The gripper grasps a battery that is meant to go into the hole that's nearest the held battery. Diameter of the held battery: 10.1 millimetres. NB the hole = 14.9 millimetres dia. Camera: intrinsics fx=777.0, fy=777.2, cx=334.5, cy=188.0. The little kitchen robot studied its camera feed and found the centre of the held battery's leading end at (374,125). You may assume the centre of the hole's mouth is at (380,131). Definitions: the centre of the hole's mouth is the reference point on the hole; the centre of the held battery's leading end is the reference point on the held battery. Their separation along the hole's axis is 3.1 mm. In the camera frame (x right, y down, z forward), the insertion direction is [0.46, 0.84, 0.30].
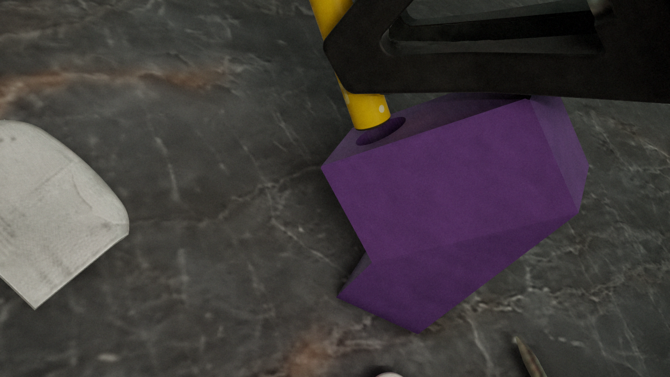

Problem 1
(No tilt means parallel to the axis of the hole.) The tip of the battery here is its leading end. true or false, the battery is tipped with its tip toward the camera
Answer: false
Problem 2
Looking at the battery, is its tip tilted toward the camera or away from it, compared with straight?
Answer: away
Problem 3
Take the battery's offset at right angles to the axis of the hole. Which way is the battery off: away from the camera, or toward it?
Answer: toward
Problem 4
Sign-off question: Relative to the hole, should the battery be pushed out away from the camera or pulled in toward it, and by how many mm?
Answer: Out away from the camera, 3.2 mm
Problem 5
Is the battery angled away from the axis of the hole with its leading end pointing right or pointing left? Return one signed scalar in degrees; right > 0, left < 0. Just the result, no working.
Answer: -7.6
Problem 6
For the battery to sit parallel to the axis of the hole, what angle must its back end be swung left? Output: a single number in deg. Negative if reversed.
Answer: +7.6
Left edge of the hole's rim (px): (355,143)
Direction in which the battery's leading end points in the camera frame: [0.33, 0.87, 0.36]
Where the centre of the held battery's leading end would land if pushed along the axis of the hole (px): (379,135)
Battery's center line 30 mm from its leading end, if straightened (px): (321,23)
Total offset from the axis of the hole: 3.3 mm
